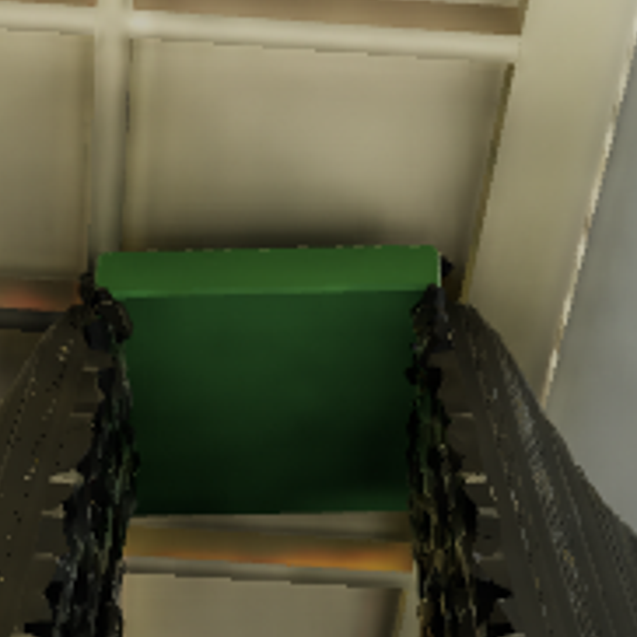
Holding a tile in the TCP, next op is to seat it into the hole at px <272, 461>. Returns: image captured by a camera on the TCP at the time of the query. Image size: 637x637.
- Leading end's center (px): (272, 365)
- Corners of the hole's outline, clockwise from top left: (113, 333), (457, 357), (414, 575), (104, 554)
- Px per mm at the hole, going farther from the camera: 7.9
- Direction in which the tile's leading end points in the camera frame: [0.00, -0.73, 0.68]
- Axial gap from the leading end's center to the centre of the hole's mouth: 1.4 mm
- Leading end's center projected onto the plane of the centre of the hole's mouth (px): (272, 353)
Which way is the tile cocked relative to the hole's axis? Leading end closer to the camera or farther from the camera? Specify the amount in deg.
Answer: Closer, 0.2°
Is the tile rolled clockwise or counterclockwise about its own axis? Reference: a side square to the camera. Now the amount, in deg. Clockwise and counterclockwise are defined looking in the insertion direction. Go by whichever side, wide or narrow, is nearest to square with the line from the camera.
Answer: Counterclockwise, 1.6°
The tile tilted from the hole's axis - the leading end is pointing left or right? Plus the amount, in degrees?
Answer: Left, 1.3°
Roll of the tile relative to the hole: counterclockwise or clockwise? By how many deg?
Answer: Counterclockwise, 6.1°
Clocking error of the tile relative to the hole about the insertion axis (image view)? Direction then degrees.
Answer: CCW 6.1 deg
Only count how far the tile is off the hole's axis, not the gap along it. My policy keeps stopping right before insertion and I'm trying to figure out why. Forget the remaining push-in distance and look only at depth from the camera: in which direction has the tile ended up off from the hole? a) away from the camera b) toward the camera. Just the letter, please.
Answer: b
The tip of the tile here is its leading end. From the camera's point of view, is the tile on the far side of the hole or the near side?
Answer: The near side
